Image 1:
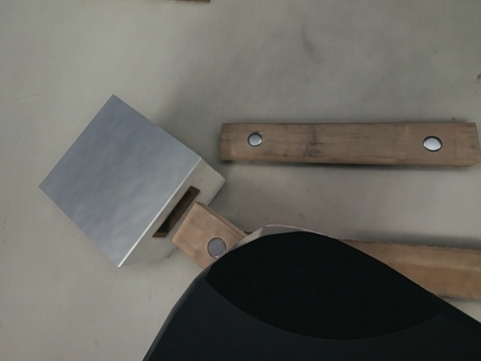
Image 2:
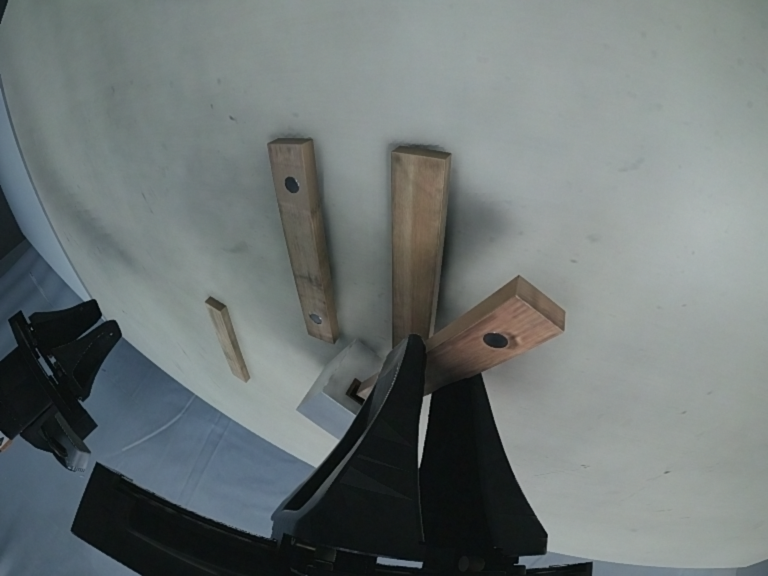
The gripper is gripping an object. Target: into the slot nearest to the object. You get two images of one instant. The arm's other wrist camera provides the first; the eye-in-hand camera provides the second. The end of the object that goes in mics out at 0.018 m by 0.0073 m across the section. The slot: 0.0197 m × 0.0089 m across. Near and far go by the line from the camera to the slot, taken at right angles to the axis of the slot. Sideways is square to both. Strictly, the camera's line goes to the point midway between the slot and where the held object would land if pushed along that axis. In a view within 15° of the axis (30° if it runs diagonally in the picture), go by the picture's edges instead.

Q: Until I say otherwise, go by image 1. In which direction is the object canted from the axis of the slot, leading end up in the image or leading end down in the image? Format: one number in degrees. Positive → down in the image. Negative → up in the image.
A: 2
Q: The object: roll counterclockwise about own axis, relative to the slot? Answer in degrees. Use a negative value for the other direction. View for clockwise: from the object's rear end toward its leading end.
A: 5
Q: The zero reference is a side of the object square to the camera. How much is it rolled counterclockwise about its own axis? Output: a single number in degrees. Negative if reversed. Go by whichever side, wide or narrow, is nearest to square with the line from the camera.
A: 16
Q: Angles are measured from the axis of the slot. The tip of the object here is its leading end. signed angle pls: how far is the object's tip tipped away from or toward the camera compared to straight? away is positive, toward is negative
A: +5°
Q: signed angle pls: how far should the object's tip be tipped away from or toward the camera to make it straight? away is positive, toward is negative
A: -5°
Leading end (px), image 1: (187,221)
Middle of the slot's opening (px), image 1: (177,212)
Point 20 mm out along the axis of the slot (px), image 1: (215,244)
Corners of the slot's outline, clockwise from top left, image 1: (188,190), (196,194), (167,232), (156,232)
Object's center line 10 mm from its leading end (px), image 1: (206,236)
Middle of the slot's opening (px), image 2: (369,399)
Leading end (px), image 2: (374,396)
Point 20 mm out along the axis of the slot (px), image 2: (387,389)
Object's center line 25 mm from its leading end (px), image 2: (395,385)
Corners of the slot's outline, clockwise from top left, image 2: (357,381), (387,402), (380,416), (349,395)
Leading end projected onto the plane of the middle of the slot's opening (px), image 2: (369,399)
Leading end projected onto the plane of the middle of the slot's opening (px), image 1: (177,212)
